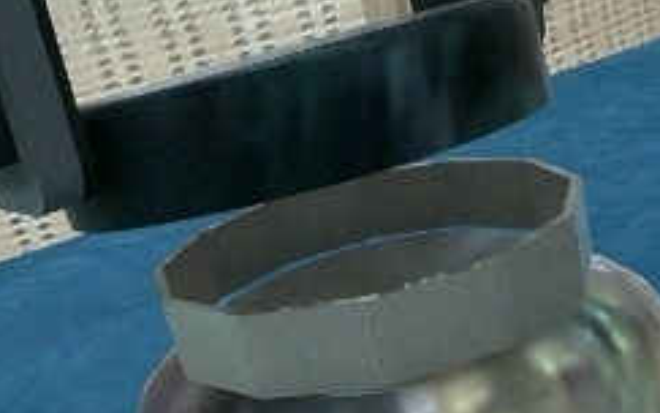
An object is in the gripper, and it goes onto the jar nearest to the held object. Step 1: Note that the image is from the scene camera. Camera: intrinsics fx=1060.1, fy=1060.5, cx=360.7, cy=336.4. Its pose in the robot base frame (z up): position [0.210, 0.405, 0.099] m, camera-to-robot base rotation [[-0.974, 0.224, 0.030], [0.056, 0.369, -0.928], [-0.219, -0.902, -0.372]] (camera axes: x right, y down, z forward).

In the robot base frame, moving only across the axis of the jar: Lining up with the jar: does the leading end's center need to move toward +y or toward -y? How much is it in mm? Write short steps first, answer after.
Move to the right ≈ 5.3 mm, along [-1.00, -0.02, 0.00]
Move further from the camera ≈ -0.2 mm, along [0.02, -1.00, 0.00]
y: 5.3 × -0.02 + -0.2 × -1.0 = 0.1 mm
=> 0.1 mm +y

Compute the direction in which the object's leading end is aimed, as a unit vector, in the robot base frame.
[-0.04, 0.09, -0.99]

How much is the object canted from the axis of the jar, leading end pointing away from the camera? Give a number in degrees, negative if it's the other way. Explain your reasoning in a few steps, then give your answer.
If it were straight, the object would be seen about 78° from end-on
It's seen about 84° from end-on
Its upper end leans 84 - 78 = 6° further from the camera, so its leading end points nearer to the camera
=> -6

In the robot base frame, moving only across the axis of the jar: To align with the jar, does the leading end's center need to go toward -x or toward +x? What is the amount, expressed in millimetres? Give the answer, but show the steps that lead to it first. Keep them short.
Move to the right ≈ 5.3 mm, along [-1.00, -0.02, 0.00]
Move further from the camera ≈ -0.2 mm, along [0.02, -1.00, 0.00]
x: 5.3 × -1.0 + -0.2 × 0.02 = -5.3 mm
=> 5.3 mm -x

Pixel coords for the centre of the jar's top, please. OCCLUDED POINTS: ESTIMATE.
(363, 224)

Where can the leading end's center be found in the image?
(308, 157)

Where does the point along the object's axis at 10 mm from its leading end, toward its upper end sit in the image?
(288, 85)

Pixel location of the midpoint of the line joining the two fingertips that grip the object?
(291, 118)

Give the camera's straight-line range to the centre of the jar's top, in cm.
15.0 cm

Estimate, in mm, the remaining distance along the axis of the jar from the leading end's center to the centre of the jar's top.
11.0 mm

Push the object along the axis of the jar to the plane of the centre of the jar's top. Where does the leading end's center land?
(326, 232)

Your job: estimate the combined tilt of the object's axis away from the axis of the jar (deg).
6
